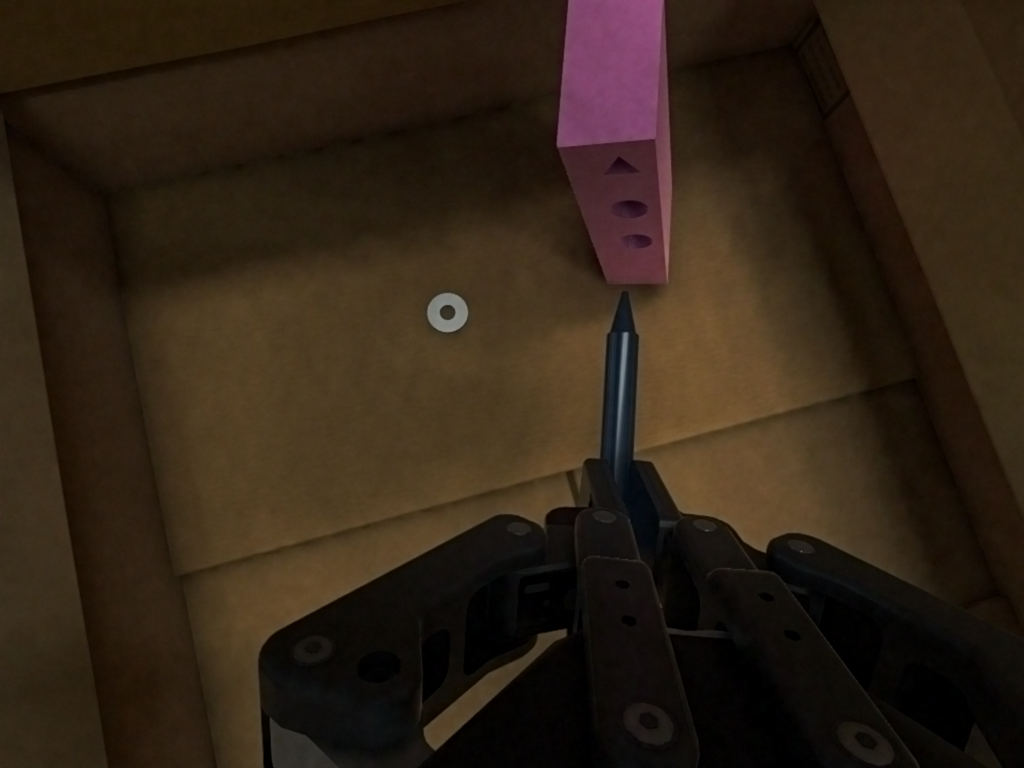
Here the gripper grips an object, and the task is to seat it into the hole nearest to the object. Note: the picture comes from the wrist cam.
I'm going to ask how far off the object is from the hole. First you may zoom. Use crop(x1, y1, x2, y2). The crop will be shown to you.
crop(490, 90, 800, 400)
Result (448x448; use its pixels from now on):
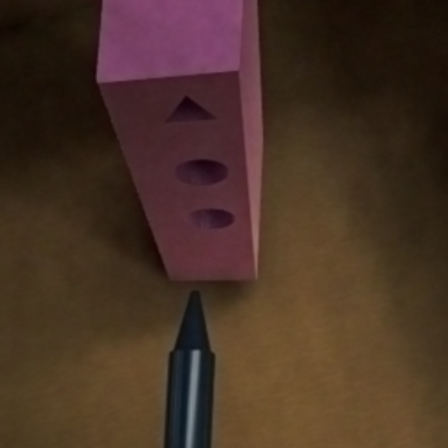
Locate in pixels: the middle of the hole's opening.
(201,172)
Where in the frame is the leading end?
(195,291)
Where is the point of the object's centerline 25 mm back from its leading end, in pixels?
(189,403)
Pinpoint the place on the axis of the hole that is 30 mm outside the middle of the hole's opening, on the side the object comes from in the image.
(193,297)
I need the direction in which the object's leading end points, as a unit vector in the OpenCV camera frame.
[0.08, -0.98, 0.17]
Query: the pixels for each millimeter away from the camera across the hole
2.1
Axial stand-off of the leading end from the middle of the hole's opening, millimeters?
29.9 mm
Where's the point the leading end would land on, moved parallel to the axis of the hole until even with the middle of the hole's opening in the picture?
(202,163)
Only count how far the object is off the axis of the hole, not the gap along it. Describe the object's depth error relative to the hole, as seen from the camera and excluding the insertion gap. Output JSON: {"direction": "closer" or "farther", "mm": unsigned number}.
{"direction": "closer", "mm": 4.4}
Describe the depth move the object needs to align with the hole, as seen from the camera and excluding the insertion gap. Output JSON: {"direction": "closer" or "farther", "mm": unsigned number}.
{"direction": "farther", "mm": 4.4}
